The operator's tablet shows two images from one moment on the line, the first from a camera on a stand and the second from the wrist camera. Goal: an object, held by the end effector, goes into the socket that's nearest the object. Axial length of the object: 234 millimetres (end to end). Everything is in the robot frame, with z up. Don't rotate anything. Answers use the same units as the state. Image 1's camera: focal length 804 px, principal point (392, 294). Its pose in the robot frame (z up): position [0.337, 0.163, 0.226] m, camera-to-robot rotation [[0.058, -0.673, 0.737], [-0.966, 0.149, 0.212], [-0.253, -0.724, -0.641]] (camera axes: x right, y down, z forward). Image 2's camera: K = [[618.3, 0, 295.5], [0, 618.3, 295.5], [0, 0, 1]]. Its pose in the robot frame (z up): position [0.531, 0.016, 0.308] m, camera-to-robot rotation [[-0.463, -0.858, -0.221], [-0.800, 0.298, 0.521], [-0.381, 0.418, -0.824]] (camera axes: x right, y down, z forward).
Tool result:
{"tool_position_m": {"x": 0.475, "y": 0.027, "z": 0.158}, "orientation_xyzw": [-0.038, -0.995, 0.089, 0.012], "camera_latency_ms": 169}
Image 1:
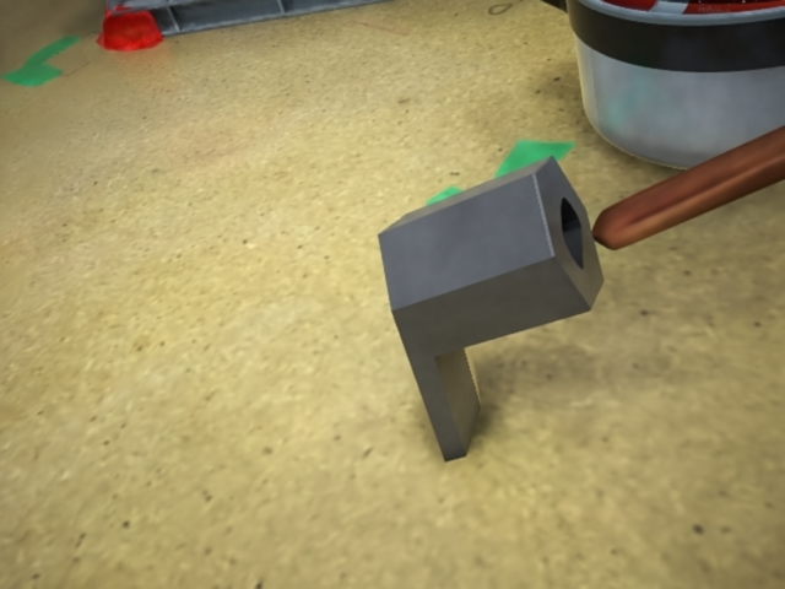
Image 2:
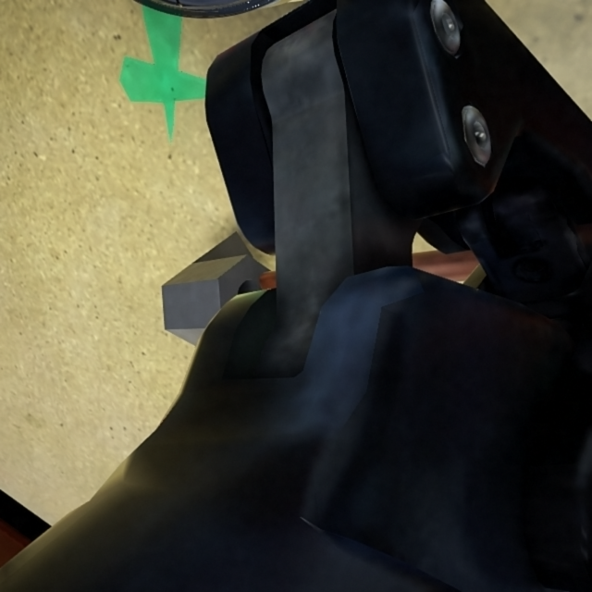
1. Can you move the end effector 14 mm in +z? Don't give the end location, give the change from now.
{"x": 0.000, "y": 0.000, "z": 0.014}
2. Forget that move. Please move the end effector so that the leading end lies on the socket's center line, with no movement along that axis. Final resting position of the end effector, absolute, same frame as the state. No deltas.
{"x": 0.472, "y": 0.029, "z": 0.164}
